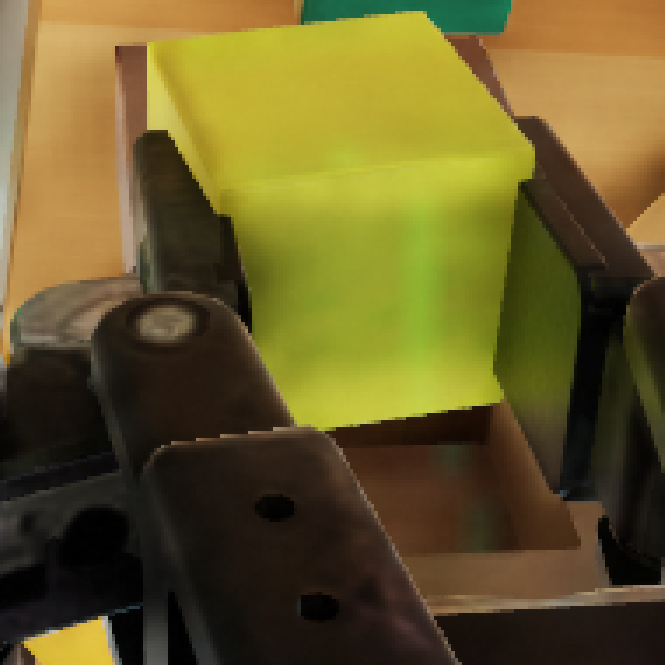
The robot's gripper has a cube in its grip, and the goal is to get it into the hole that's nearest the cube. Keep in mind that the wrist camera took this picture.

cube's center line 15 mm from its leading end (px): [324, 218]
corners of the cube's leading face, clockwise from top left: [148, 278], [405, 243], [505, 404], [214, 450]
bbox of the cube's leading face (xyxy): [148, 243, 505, 450]
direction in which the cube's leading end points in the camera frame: [0.02, 0.84, 0.54]
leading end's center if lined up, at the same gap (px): [395, 345]
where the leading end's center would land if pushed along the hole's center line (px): [310, 432]
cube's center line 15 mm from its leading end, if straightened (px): [327, 221]
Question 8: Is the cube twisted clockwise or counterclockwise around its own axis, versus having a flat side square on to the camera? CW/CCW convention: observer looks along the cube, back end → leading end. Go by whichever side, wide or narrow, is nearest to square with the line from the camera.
counterclockwise
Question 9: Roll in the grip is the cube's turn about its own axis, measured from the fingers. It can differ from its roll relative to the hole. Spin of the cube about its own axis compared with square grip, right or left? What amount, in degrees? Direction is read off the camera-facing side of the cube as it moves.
9° right
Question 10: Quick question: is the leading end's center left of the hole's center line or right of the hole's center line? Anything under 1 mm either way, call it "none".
left
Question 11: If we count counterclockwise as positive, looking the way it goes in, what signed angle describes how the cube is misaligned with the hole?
9°
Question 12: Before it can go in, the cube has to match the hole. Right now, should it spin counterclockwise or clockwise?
clockwise
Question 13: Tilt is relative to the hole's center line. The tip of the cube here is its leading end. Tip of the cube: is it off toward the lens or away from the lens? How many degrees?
Toward the lens, 2°
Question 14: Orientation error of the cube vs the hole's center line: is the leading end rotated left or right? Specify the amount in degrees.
1° right
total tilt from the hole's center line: 2°
